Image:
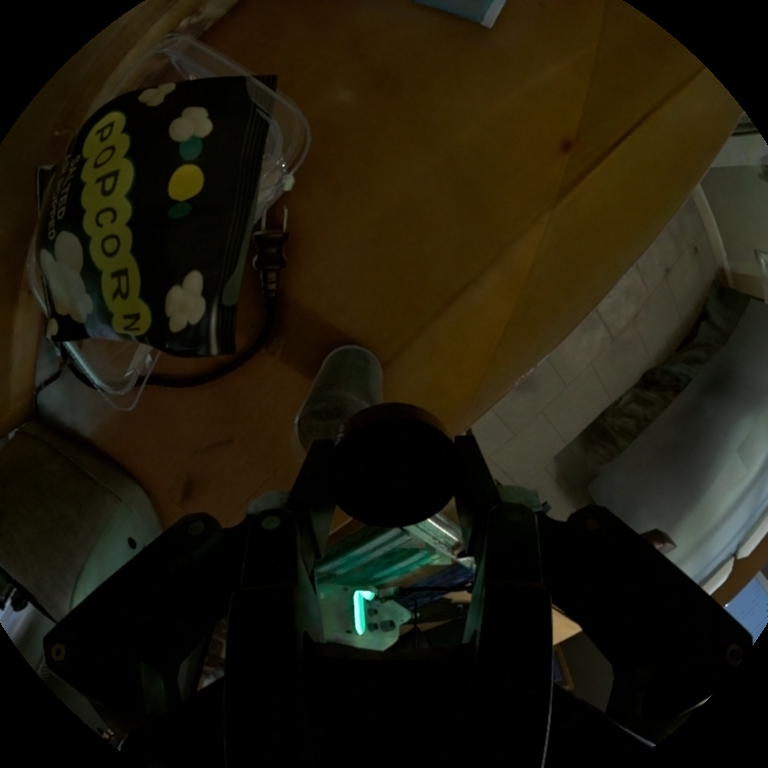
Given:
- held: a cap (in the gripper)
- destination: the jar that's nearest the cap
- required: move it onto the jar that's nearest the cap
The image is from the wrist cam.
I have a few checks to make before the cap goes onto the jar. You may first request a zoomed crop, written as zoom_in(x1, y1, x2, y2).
zoom_in(240, 310, 590, 660)
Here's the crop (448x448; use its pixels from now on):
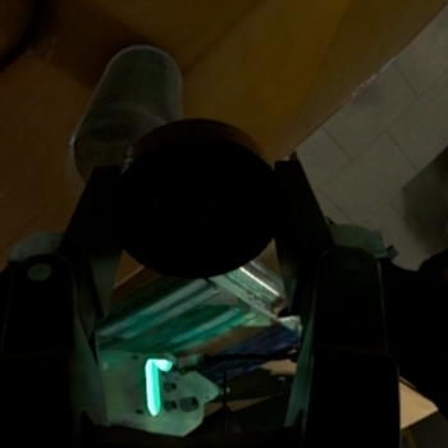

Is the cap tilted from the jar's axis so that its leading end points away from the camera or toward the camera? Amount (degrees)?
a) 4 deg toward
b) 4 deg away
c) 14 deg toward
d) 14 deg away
b

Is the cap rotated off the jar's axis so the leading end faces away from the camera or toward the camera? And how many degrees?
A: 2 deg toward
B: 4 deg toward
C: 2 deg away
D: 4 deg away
D

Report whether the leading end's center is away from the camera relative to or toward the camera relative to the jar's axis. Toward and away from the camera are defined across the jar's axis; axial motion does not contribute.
toward

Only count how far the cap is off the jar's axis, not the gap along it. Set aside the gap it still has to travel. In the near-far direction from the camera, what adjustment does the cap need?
Move it farther from the camera.

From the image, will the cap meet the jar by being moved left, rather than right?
Yes

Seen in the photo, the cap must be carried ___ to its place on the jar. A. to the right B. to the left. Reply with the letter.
B

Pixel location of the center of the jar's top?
[124, 162]

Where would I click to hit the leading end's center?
[195, 191]

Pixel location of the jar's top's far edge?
[122, 203]

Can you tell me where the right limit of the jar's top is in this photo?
[176, 167]

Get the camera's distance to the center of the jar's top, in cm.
14.3 cm

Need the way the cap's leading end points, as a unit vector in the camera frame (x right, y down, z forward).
[-0.04, -0.31, 0.95]

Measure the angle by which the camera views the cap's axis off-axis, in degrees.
32 deg

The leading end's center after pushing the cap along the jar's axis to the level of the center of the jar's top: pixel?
[192, 141]
